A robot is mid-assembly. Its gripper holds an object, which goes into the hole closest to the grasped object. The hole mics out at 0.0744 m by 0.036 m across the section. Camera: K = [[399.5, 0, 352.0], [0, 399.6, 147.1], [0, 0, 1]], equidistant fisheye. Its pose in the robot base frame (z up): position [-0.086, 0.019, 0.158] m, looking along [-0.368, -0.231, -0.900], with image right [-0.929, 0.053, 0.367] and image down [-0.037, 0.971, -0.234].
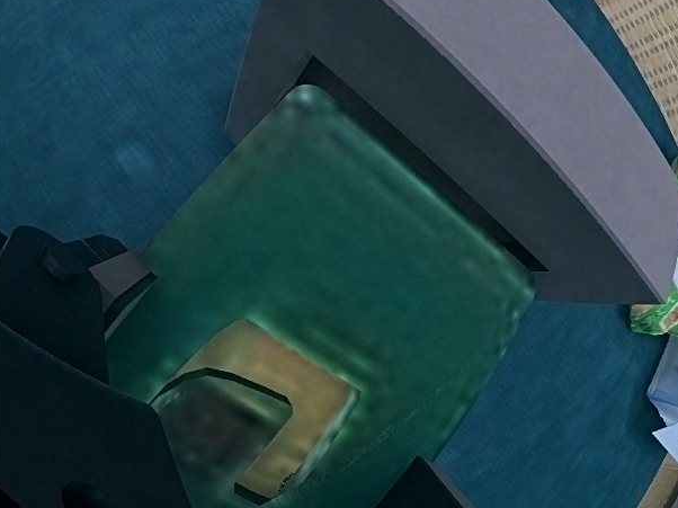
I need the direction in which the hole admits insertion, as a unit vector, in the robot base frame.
[-0.64, -0.77, 0.00]
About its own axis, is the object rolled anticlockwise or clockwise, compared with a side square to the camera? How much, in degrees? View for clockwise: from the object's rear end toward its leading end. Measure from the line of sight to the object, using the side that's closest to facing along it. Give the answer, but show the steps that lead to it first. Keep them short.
Across its leading end, its midline runs from [292, 108] to [493, 276]
Square to the camera, that would run from [288, 127] to [517, 273]
So it's rolled about 19° clockwise
So: clockwise, 19°
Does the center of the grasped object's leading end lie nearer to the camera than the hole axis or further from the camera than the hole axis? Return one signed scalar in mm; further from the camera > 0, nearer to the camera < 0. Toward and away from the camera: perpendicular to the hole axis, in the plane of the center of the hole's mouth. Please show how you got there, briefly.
Leading end at [403, 201], hole at [404, 187]
Gap along the axis ≈ 2.5 mm
Pushed straight in, it lands at [408, 193]
Its miss has a component of 2.8 px further from the camera
Scale that way ≈ 1.67 px/mm
Offset = 2.8 / 1.67 = 1.7 mm
So: 1.7
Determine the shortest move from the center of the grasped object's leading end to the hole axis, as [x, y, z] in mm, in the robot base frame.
[1.6, -1.3, 1.1]
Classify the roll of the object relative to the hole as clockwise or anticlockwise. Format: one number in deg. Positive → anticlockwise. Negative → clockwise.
1
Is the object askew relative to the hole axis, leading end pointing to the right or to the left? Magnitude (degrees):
0°
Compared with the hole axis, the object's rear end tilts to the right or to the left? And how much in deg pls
0°
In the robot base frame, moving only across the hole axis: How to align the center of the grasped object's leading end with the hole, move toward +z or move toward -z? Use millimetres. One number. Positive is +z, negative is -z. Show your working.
Move to the right ≈ -1.5 mm, along [-0.73, 0.60, 0.33]
Move further from the camera ≈ -1.7 mm, along [-0.26, 0.21, -0.94]
z: -1.5 × 0.33 + -1.7 × -0.94 = 1.1 mm
So: 1.1
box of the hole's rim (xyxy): [271, 48, 549, 271]
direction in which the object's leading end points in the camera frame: [0.55, -0.73, 0.41]
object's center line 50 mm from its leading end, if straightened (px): [280, 377]
